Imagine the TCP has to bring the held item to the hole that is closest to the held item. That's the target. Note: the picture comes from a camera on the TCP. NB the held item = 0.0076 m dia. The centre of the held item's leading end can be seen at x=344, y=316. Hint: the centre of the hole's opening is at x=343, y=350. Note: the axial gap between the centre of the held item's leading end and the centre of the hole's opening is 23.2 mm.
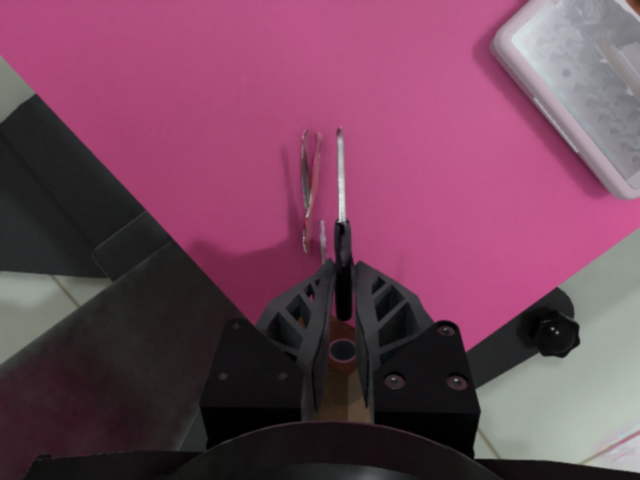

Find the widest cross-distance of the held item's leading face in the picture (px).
17

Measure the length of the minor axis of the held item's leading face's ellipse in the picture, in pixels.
11

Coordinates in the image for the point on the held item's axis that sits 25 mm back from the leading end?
x=343, y=268

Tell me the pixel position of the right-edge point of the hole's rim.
x=356, y=350

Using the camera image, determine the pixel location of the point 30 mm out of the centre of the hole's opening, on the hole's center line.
x=342, y=302

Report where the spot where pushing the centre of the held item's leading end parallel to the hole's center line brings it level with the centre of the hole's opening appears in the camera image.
x=344, y=352

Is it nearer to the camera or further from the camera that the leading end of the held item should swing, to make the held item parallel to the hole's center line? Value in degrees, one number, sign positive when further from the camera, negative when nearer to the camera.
5

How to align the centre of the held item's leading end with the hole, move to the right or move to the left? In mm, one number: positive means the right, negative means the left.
-1

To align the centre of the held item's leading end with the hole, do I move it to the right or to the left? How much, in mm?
1 mm left

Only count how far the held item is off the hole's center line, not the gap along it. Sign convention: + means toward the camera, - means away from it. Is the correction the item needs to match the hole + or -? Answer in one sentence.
The correction is -.

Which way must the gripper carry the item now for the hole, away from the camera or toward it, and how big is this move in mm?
Away from the camera, 2 mm.

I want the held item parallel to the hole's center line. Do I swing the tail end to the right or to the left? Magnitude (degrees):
1 degree right
